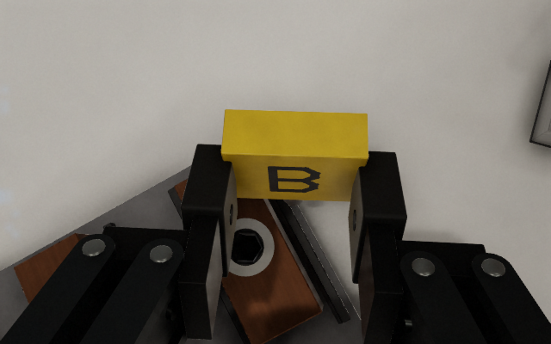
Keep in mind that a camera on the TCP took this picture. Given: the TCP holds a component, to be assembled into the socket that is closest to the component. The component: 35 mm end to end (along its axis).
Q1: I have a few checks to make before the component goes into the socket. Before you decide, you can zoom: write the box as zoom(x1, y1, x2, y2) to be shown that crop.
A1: zoom(200, 90, 440, 330)
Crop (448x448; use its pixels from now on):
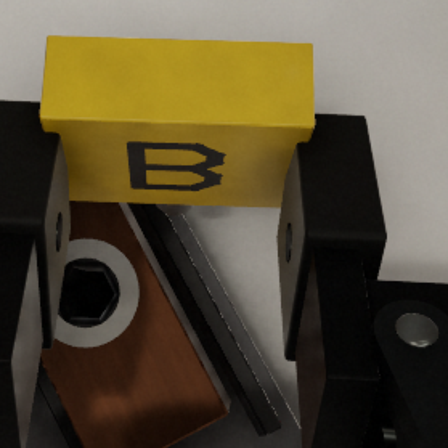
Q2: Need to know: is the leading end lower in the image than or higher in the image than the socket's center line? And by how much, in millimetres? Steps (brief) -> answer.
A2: Leading end at (175, 199), socket at (85, 292)
Gap along the axis ≈ 3.0 mm
Pushed straight in, it lands at (177, 202)
Its miss has a component of 89.9 px up in the image
Scale that way ≈ 7.71 px/mm
Offset = 89.9 / 7.71 = 11.7 mm
Answer: higher, 11.7 mm
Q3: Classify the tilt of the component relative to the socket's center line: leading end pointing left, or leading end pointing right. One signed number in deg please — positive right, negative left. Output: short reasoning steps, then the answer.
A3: Leading end at (175, 199)
30 mm back along its center line: (177, 101)
If it were straight, that would be at (152, 164)
The difference has a component of 24.0 px right
At about 10.04 px/mm, that's 24.0 / 10.04 = 2.4 mm
Its back end leans asin(2.4 / 30) = 5° that way, so its leading end points left
Answer: -5
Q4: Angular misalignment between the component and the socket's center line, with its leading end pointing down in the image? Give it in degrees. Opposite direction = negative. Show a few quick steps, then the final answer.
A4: Leading end at (175, 199)
30 mm back along its center line: (177, 101)
If it were straight, that would be at (152, 164)
The difference has a component of 64.7 px up in the image
At about 9.91 px/mm, that's 64.7 / 9.91 = 6.5 mm
Its back end leans asin(6.5 / 30) = 13° that way, so its leading end points down in the image
Answer: 13
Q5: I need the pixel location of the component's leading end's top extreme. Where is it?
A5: (175, 180)
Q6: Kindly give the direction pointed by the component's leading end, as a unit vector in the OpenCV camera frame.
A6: [0.02, 0.37, 0.93]
